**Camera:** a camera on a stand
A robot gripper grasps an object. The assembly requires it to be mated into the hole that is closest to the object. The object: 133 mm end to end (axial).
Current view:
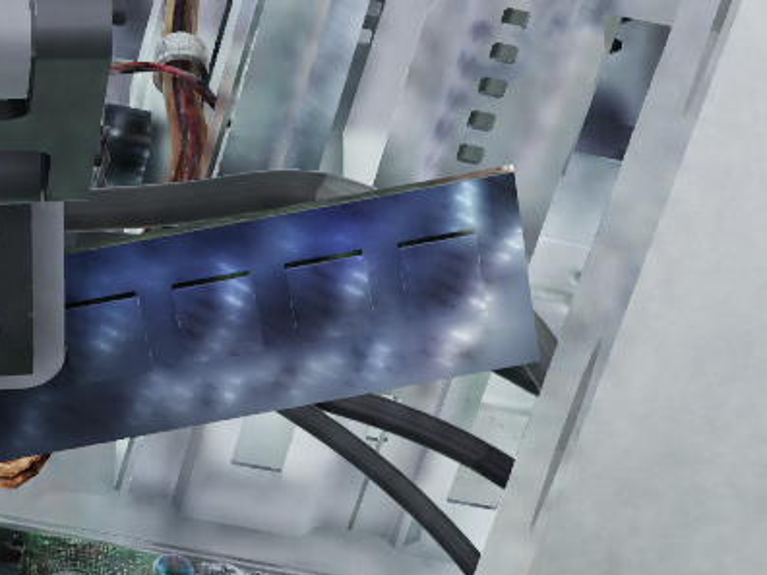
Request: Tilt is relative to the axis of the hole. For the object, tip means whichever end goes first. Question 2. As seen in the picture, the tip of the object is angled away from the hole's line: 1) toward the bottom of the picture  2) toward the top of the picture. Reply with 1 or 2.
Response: 2

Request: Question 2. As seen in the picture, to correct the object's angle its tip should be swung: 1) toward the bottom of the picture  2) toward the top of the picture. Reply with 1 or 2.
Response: 1

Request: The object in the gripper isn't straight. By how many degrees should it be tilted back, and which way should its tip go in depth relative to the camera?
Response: 8°, tip away from the camera

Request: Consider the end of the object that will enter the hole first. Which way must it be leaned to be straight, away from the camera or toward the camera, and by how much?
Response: Away from the camera, 8°

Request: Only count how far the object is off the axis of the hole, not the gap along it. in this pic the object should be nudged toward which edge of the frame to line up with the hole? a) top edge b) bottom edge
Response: b
